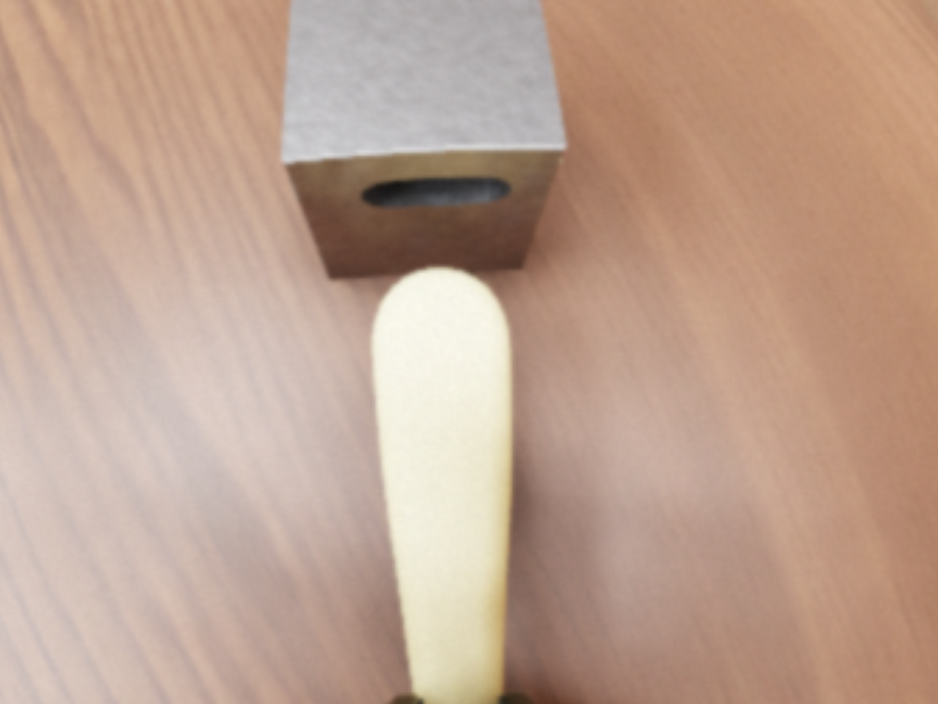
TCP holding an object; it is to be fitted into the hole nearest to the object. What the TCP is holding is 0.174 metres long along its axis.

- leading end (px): (437, 270)
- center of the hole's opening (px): (436, 192)
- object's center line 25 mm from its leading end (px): (444, 413)
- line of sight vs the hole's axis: 61 degrees
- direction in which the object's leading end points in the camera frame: [-0.06, -0.98, 0.16]
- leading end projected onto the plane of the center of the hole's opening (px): (434, 227)
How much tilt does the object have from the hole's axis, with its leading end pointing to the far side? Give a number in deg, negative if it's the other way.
4
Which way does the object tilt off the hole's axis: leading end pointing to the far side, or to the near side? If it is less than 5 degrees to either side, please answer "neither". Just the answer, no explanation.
neither
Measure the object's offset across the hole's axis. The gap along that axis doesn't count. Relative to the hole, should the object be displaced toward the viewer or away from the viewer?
Toward the viewer
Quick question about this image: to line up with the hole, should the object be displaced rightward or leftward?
It should be displaced rightward.
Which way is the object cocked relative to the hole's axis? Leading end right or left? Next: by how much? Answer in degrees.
right, 1 degree
